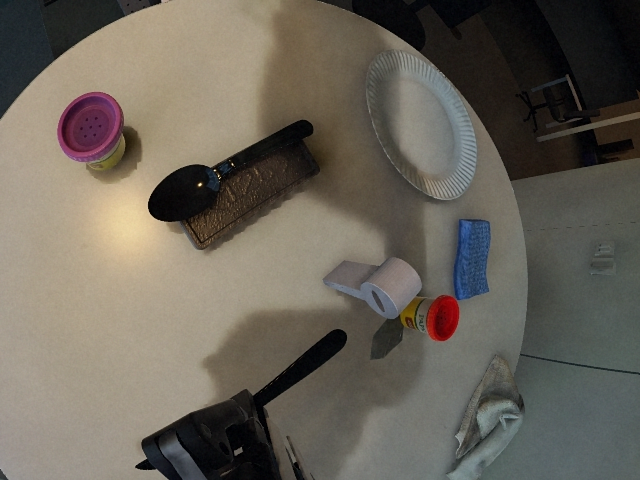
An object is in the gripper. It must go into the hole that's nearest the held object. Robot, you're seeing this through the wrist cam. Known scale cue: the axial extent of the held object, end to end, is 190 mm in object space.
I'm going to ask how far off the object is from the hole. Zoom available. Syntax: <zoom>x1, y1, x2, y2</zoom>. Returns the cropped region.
<zoom>280, 250, 440, 410</zoom>
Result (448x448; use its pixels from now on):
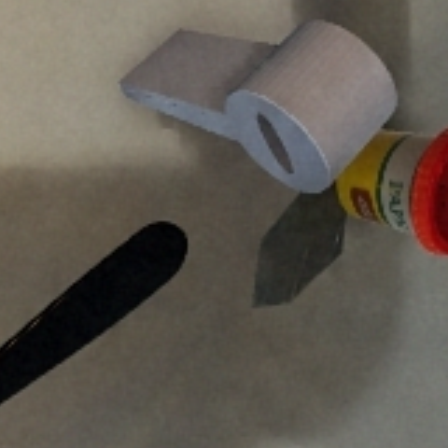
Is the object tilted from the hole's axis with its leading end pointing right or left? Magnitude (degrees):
4° right
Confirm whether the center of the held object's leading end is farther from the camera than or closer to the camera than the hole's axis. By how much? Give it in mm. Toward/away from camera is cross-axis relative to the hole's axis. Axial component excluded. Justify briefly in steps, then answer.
Leading end at (183, 232), hole at (275, 144)
Gap along the axis ≈ 34.8 mm
Pushed straight in, it lands at (270, 146)
Its miss has a component of 5.0 px farther from the camera
Scale that way ≈ 1.47 px/mm
Offset = 5.0 / 1.47 = 3.4 mm
So: 3.4 mm farther
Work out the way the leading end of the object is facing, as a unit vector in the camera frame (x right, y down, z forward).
[0.77, -0.52, 0.38]
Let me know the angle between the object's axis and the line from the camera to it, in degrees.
75
